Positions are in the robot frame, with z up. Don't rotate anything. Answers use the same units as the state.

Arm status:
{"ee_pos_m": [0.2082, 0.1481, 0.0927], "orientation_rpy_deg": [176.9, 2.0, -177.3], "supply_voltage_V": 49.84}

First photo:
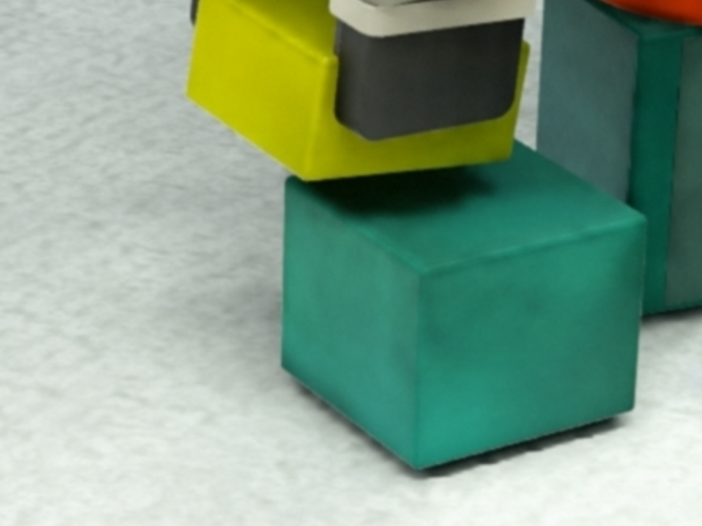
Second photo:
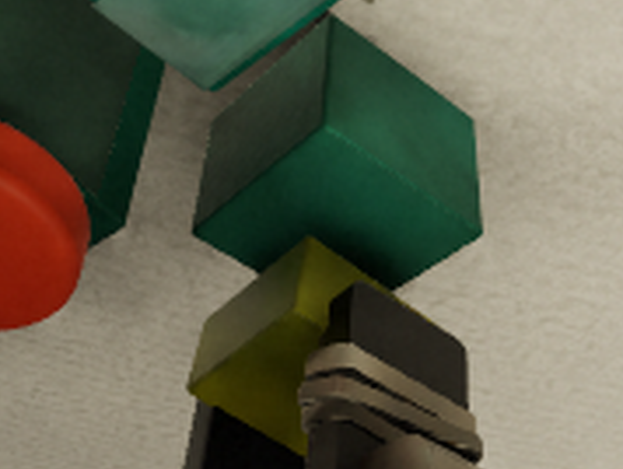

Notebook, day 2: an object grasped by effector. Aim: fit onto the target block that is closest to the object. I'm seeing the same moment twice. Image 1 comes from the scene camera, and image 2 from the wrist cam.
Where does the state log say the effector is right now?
[0.2082, 0.1481, 0.0927]
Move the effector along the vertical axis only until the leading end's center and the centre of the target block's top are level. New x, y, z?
[0.2082, 0.1481, 0.0868]
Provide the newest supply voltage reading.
49.84 V
